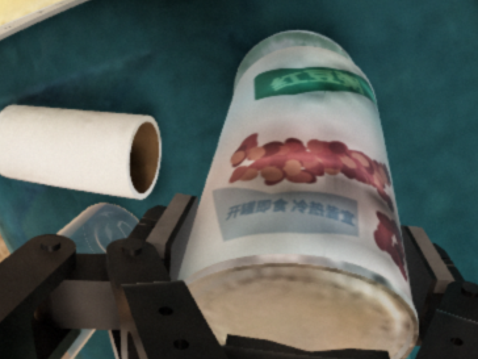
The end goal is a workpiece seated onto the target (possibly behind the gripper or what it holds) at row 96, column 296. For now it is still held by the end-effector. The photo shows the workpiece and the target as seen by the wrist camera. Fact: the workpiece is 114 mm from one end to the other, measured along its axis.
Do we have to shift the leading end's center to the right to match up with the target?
No
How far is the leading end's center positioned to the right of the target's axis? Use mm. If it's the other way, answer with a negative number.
7.0
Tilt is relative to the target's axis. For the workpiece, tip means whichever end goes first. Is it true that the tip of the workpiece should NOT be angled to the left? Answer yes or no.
yes
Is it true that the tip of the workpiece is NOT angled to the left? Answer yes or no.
no
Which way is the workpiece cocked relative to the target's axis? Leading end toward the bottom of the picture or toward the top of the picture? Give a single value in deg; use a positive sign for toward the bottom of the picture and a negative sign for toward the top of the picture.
-16.3
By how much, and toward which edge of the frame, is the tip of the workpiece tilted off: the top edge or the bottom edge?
16.3° toward the top edge
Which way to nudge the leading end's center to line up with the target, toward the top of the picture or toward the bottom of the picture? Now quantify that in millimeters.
Up, 0.9 mm
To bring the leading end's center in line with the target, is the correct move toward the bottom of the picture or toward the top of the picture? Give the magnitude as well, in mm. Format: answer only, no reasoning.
Up, 0.9 mm
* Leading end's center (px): [304, 113]
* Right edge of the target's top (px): [362, 98]
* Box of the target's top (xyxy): [232, 31, 361, 158]
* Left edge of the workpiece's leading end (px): [232, 114]
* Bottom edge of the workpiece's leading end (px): [304, 170]
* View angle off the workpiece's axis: 31.0 degrees
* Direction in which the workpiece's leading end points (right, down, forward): [0.04, -0.54, 0.84]
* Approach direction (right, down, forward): [0.12, -0.28, 0.95]
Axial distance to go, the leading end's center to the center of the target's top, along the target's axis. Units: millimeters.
Can't tell exactly when looking along the axis: probably 16 to 41 mm. A look from the side would help.
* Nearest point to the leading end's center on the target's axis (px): [288, 110]
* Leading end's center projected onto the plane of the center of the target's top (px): [310, 98]
